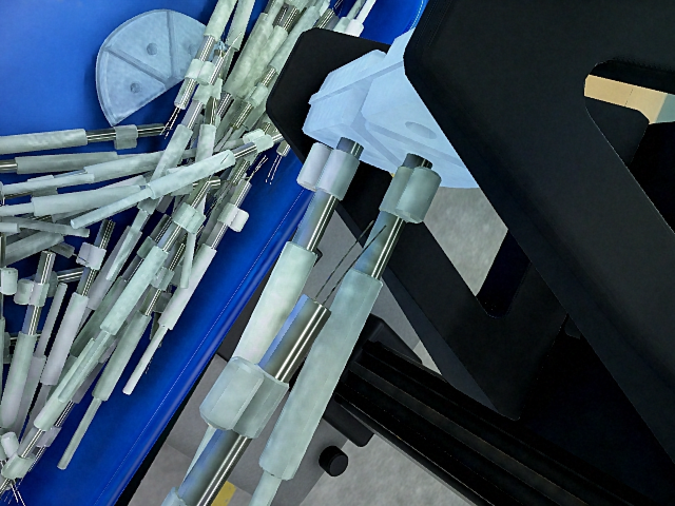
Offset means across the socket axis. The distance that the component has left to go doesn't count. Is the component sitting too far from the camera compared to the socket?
No
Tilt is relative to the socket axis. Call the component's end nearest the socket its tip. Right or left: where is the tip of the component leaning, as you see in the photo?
right
